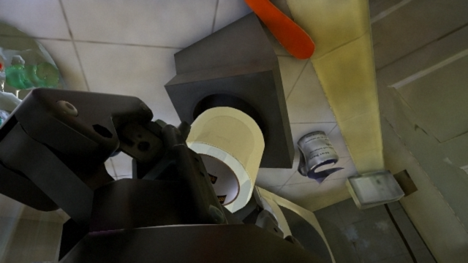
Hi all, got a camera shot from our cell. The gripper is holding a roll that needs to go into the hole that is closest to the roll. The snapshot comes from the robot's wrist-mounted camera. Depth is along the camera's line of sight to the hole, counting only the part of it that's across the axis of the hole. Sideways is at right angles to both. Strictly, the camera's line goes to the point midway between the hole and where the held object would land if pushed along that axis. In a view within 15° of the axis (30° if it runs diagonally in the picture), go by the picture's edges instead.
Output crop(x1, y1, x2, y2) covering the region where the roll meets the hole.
crop(160, 30, 320, 190)
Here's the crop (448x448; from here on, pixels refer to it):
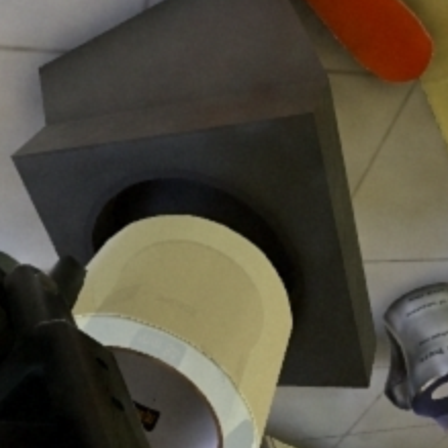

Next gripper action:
Swing the roll's tail end 8° away from the camera, pivoting on its leading end. Move the roll 5 mm left and 6 mm toward the camera. Then slide it straight in.
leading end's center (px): [188, 308]
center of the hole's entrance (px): [189, 271]
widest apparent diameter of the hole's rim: 212 px
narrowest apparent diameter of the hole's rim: 158 px
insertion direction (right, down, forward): [0.31, -0.60, 0.74]
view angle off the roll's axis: 37°
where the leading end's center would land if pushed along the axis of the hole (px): [196, 292]
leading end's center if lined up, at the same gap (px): [180, 287]
